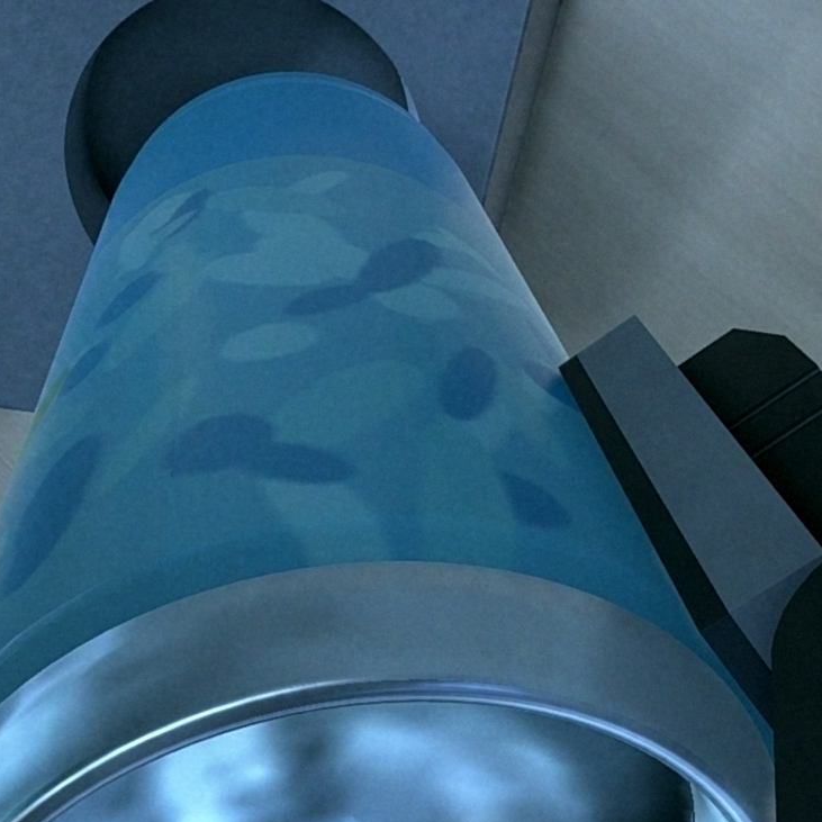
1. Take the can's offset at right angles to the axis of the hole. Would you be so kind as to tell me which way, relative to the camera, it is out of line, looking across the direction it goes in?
Away from the camera
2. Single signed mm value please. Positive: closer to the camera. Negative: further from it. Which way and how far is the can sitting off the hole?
-5
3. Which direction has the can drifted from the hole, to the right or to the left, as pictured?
It has drifted to the right.
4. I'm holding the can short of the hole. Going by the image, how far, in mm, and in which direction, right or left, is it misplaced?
7 mm, right
